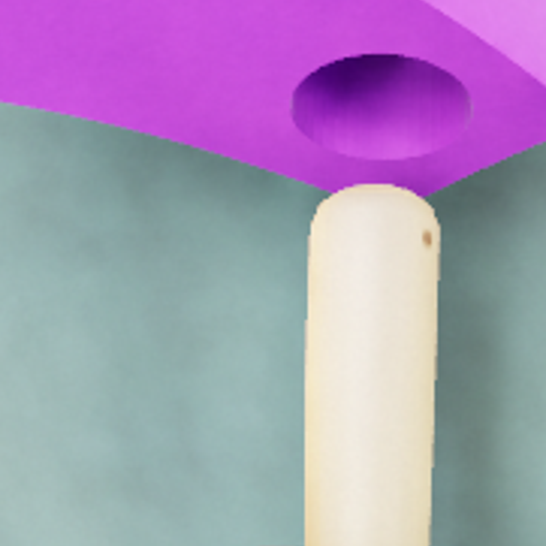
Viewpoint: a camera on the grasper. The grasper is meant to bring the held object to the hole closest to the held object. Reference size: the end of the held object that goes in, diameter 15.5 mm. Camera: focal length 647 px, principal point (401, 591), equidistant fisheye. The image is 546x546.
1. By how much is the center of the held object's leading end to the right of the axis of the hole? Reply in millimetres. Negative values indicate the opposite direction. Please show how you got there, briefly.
Leading end at (376, 191), hole at (381, 111)
Gap along the axis ≈ 6.0 mm
Pushed straight in, it lands at (377, 153)
Its miss has a component of 2.0 px to the left
Scale that way ≈ 8.42 px/mm
Offset = 2.0 / 8.42 = 0.2 mm
=> -0.2

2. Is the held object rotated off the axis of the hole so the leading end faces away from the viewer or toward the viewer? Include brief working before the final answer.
If it were straight, the held object would be seen about 58° from end-on
It's seen about 70° from end-on
Its rear end leans 70 - 58 = 12° away from the viewer, so its leading end points toward the viewer
=> toward

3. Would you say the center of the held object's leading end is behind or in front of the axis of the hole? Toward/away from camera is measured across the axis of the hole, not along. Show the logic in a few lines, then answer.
Leading end at (376, 191), hole at (381, 111)
Gap along the axis ≈ 6.0 mm
Pushed straight in, it lands at (377, 153)
Its miss has a component of 41.4 px away from the viewer
Scale that way ≈ 4.66 px/mm
Offset = 41.4 / 4.66 = 8.9 mm
=> behind
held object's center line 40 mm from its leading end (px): (367, 508)
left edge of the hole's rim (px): (290, 112)
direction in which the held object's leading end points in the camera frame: [0.03, -0.96, -0.27]
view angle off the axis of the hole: 51°
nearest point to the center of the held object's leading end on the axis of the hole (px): (380, 151)
